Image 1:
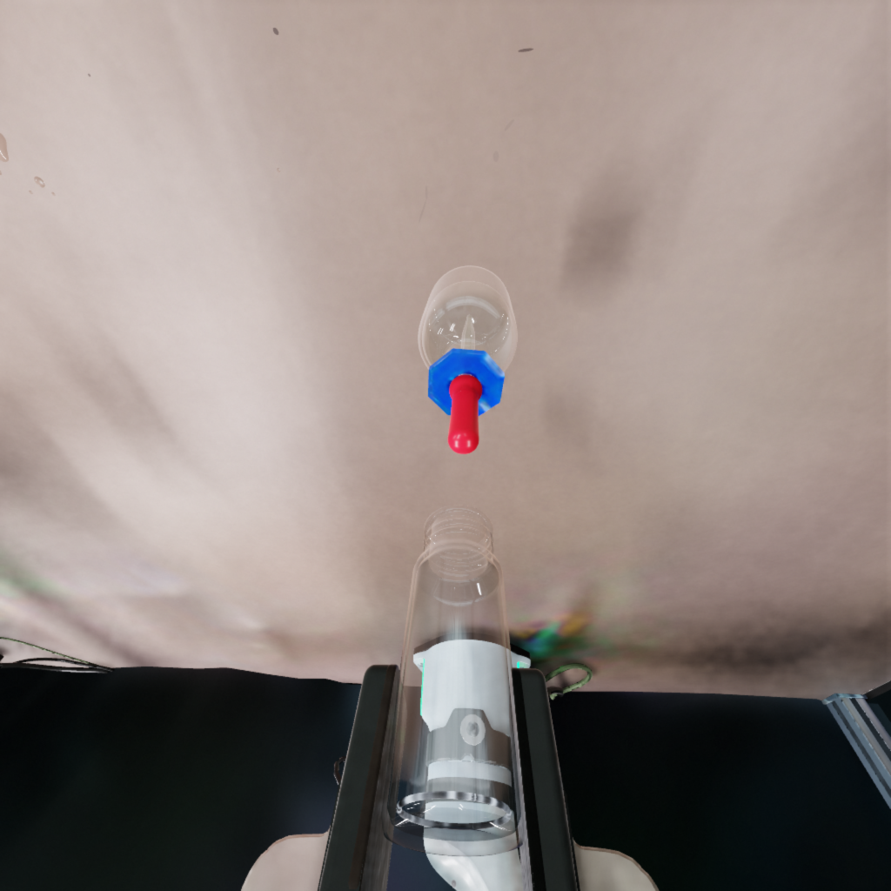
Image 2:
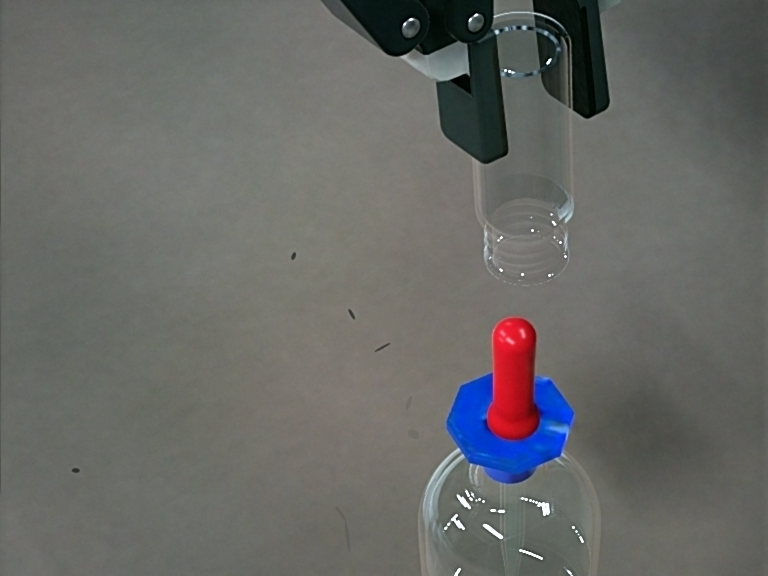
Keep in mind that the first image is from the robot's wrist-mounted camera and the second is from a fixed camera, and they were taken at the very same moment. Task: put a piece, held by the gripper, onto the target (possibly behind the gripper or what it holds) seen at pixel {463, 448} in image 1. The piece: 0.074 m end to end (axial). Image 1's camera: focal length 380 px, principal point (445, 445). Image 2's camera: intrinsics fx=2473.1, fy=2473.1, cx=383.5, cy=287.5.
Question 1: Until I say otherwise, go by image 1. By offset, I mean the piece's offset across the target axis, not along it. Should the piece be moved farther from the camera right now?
No

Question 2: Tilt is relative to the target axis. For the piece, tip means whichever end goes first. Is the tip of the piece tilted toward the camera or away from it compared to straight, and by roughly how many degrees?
Away from the camera, 7°

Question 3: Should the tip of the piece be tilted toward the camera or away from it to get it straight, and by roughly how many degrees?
Toward the camera, 7°
